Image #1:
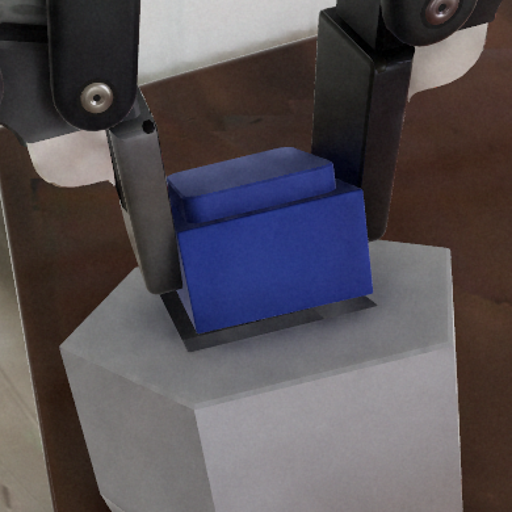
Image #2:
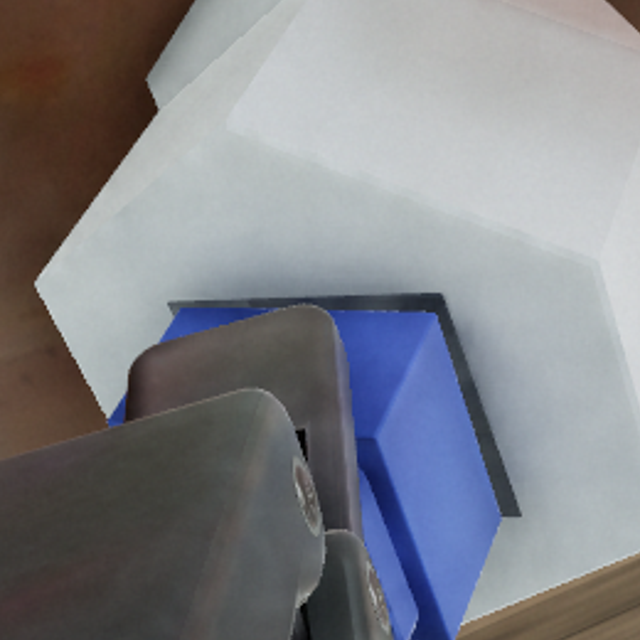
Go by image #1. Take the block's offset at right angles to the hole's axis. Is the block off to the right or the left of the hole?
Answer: It's off to the right.

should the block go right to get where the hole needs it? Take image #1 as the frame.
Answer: no

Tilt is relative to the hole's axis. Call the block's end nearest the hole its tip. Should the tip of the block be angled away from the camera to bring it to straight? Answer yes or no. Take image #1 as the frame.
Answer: yes

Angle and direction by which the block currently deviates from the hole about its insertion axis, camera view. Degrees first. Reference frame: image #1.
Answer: 2° clockwise

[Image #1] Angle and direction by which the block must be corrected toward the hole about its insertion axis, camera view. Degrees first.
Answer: 2° counterclockwise
